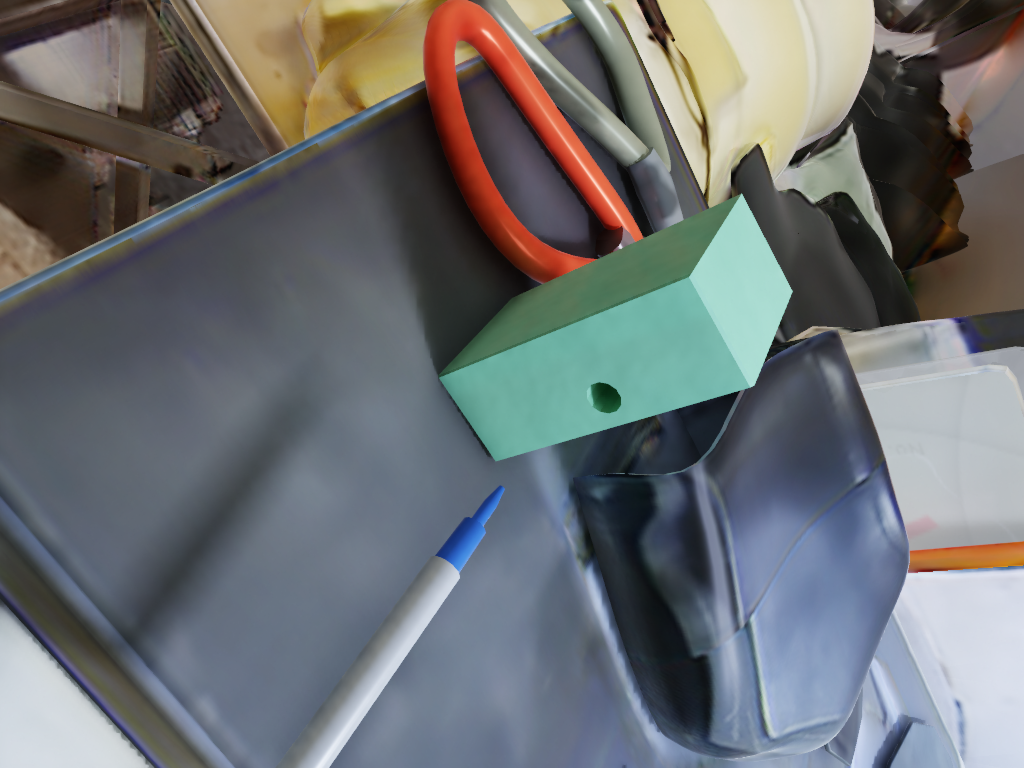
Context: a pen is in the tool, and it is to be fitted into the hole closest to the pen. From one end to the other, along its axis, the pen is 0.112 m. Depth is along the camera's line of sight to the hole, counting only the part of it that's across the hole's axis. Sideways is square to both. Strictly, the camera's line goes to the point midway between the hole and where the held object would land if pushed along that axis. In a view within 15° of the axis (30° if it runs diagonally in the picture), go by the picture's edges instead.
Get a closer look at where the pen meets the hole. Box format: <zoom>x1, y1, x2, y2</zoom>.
<zoom>330, 280, 750, 700</zoom>
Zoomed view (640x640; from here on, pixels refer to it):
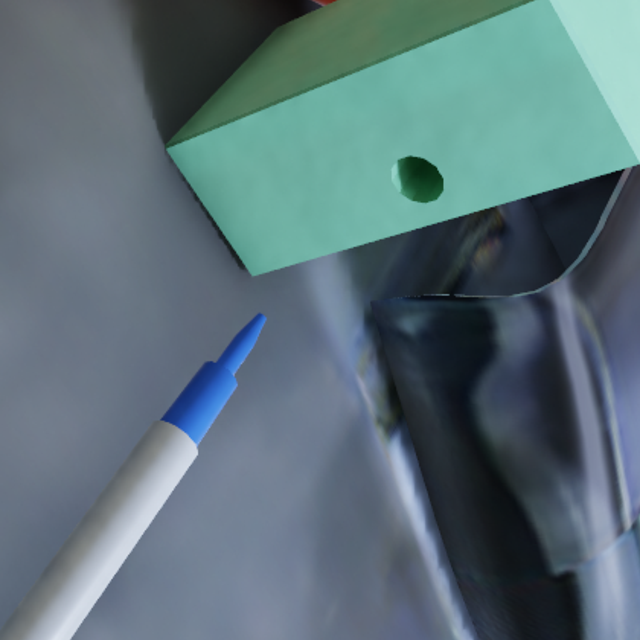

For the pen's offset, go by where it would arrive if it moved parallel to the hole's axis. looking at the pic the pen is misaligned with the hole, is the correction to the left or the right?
to the right

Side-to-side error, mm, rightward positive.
-6.2 mm

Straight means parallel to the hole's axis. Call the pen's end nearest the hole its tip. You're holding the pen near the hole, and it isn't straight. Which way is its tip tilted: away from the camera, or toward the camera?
toward

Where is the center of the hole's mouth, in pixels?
(417, 179)

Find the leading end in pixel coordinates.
(261, 316)

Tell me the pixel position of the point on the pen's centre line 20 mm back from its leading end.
(163, 454)

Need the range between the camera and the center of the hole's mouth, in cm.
16.3 cm

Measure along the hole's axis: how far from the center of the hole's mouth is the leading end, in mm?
33.6 mm

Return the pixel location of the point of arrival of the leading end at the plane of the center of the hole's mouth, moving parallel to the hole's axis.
(375, 156)
